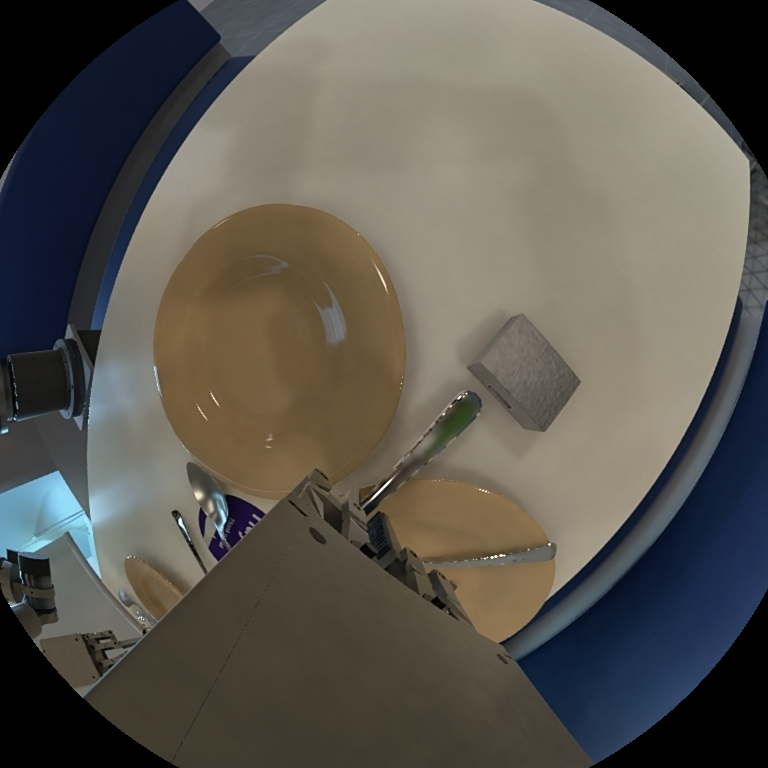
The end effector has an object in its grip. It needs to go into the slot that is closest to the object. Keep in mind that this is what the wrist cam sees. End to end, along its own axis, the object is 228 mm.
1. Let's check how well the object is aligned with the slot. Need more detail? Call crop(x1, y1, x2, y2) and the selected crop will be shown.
crop(370, 330, 530, 490)
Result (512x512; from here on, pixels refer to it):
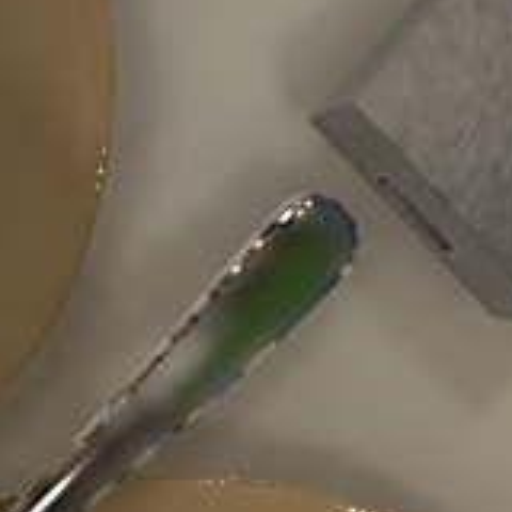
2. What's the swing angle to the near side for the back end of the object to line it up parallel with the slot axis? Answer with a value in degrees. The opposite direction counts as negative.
-1
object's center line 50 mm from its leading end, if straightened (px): (164, 399)
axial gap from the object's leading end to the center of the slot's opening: 8.1 mm
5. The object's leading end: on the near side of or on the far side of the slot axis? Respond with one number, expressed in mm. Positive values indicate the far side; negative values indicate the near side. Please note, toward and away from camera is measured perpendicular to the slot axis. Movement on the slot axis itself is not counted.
3.8
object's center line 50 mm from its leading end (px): (162, 397)
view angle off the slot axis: 73°
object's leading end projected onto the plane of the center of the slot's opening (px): (369, 179)
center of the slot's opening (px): (415, 214)
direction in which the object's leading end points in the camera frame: [0.71, -0.70, 0.07]
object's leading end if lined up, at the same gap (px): (389, 245)
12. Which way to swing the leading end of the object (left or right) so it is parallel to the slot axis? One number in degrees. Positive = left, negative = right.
1
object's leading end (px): (342, 209)
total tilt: 1°
